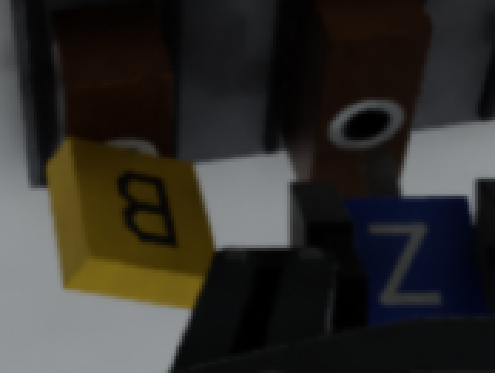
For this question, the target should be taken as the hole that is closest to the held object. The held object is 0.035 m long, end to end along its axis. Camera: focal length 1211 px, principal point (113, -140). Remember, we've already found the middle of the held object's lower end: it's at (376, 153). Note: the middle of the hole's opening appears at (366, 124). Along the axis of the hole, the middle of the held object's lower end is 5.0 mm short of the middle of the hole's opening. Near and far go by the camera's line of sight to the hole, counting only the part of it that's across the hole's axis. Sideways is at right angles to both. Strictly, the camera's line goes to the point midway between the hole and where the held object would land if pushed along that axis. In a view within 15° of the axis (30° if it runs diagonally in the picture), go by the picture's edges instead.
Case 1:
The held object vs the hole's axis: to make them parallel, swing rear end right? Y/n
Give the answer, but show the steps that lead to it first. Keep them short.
Leading end at (376, 153)
20 mm back along its center line: (396, 258)
If it were straight, that would be at (416, 251)
The difference has a component of 20.8 px left
At about 6.04 px/mm, that's 20.8 / 6.04 = 3.4 mm
Its rear end leans asin(3.4 / 20) = 10° that way, so its leading end points right
So: yes
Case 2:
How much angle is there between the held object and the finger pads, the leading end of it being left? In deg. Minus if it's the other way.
0
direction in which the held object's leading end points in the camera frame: [-0.01, -0.71, 0.71]
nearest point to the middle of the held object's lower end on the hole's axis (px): (375, 147)
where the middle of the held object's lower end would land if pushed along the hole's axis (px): (367, 131)
